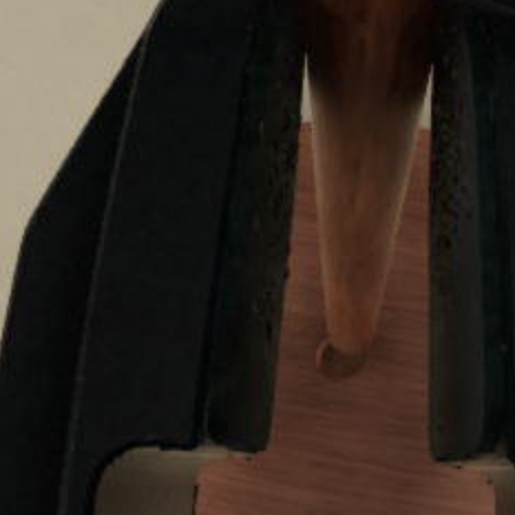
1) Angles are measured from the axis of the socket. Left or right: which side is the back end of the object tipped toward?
Right
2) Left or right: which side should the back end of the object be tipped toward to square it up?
Left
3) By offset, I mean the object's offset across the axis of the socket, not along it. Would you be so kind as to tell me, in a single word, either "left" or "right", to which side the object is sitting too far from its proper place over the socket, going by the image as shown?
right
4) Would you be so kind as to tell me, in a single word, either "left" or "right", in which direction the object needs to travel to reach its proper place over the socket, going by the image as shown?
left
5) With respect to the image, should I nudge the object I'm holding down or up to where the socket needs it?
down
